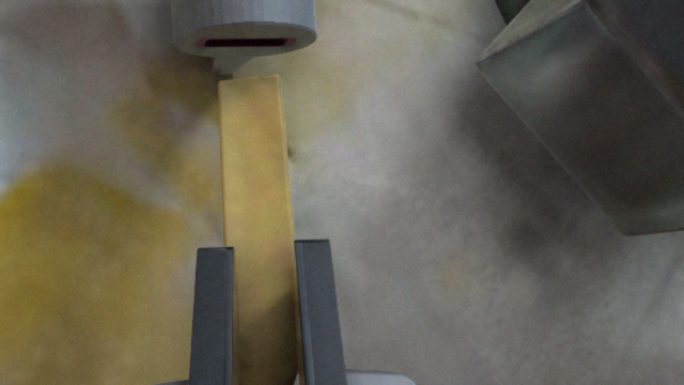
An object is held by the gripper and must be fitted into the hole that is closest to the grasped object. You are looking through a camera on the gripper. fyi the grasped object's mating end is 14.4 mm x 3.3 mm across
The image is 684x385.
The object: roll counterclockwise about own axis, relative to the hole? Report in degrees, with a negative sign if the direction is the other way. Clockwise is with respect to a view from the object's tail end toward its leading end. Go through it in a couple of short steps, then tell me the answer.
Across its leading end, its midline runs from (218, 81) to (280, 75)
Matched to the hole, that would run from (217, 77) to (280, 79)
So it's rolled about 17° counterclockwise
=> +17
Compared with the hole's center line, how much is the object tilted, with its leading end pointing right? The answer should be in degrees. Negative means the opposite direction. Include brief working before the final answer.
Leading end at (249, 78)
50 mm back along its center line: (264, 311)
If it were straight, that would be at (266, 313)
The difference has a component of 1.5 px left
At about 4.93 px/mm, that's 1.5 / 4.93 = 0.3 mm
Its tail end leans asin(0.3 / 50) = 0° that way
=> 0
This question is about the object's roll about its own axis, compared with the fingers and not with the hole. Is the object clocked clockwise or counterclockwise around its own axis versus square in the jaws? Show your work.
Across its leading end, its midline runs from (218, 81) to (280, 75)
Square in the fingers, that would run from (217, 80) to (280, 77)
So it's rolled about 6° counterclockwise
=> Counterclockwise
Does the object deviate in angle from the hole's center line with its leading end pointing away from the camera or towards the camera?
Away
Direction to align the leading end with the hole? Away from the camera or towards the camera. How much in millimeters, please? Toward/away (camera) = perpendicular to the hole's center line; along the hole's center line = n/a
Away, 3.3 mm
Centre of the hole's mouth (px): (246, 42)
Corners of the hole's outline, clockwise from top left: (206, 39), (290, 38), (283, 46), (202, 46)
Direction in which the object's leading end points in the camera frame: [-0.09, -0.95, 0.29]
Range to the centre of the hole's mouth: 18.4 cm
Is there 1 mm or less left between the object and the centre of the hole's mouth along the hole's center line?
No
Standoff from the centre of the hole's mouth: 8.5 mm
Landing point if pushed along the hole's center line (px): (246, 39)
